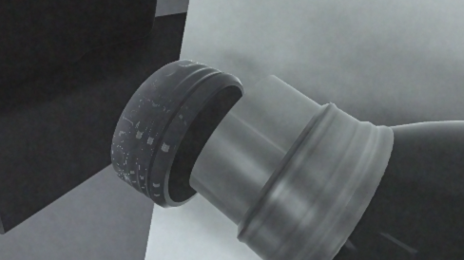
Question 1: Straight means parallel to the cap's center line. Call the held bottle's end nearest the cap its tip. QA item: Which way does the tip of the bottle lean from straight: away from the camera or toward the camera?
The tip leans 4° toward the camera.

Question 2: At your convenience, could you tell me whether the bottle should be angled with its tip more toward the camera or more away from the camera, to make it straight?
Away

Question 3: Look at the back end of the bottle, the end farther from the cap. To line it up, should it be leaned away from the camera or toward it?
Toward it

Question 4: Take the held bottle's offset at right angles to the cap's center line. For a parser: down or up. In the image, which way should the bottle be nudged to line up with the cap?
down

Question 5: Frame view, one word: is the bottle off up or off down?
up

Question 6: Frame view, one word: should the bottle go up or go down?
down

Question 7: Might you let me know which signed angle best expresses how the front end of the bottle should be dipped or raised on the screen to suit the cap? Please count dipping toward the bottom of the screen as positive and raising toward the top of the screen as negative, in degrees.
+10°

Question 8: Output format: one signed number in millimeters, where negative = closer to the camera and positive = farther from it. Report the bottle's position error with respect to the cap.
-5.5

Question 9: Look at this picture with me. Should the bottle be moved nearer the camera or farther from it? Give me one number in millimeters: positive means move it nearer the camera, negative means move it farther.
-5.5 mm
